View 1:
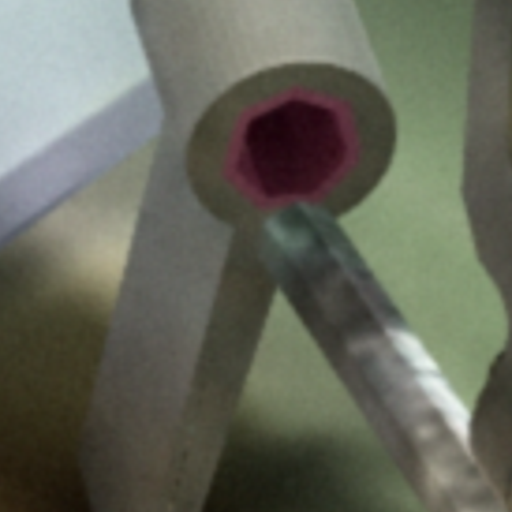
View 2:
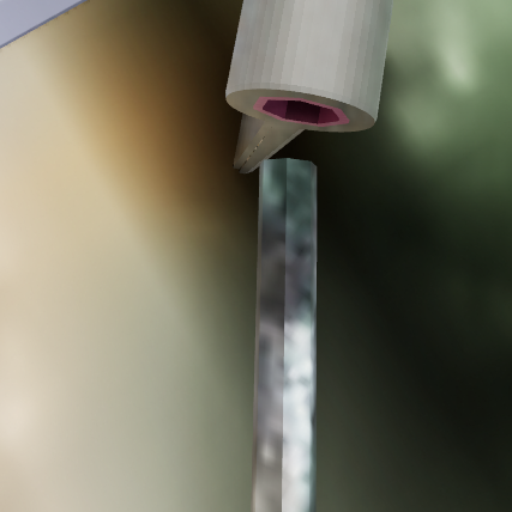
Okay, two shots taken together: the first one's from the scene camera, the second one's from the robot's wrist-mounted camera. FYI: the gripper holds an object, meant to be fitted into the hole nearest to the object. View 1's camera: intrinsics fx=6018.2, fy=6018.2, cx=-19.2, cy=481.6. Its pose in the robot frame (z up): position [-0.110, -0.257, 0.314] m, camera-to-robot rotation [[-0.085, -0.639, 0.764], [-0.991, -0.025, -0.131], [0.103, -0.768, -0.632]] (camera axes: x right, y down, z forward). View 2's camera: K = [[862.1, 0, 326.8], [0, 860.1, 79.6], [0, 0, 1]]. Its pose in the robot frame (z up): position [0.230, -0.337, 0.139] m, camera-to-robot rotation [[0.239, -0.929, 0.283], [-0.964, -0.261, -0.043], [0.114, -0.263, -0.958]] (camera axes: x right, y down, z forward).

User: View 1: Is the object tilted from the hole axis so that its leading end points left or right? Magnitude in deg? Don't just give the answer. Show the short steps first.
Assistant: Leading end at (295, 234)
30 mm back along its center line: (442, 482)
If it were straight, that would be at (384, 489)
The difference has a component of 57.0 px right
At about 13.95 px/mm, that's 57.0 / 13.95 = 4.1 mm
Its tail end leans asin(4.1 / 30) = 8° that way, so its leading end points left
=> 8° left

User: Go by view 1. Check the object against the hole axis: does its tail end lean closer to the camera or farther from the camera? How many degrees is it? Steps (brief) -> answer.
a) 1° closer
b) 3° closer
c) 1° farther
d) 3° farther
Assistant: Leading end at (295, 234)
30 mm back along its center line: (442, 482)
If it were straight, that would be at (384, 489)
The difference has a component of 15.7 px farther from the camera
At about 10.22 px/mm, that's 15.7 / 10.22 = 1.5 mm
Its tail end leans asin(1.5 / 30) = 3° that way, so its leading end points closer to the camera
=> d

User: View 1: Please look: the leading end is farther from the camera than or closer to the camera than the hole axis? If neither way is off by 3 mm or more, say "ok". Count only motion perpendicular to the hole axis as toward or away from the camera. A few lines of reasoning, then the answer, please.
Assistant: View 1: leading end at (295, 234), hole at (291, 149)
View 2: leading end at (288, 163), hole at (300, 111)
Let g be the gap along the axis, d the offset away from view 1's camera, and s the offset to the right in view 1
s ≈ -1.9 mm
In view 1 it looks 6.2 mm out along the axis: 0.63 g + 0.77 d = 6.2
In view 2 it looks 5.9 mm out along the axis: 0.97 g + 0.22 d - 0.08 s = 5.9
Solving: g = 5.0 mm, d = 3.9 mm
=> farther
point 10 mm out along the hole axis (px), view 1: (320, 229)
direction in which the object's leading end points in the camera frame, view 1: [-0.32, -0.62, 0.72]
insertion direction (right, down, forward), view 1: [-0.17, -0.64, 0.75]
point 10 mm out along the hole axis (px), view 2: (285, 203)
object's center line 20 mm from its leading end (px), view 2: (284, 350)
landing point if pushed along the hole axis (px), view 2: (295, 120)
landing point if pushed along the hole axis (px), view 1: (281, 194)

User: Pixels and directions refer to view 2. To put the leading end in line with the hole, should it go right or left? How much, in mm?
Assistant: 0.4 mm right
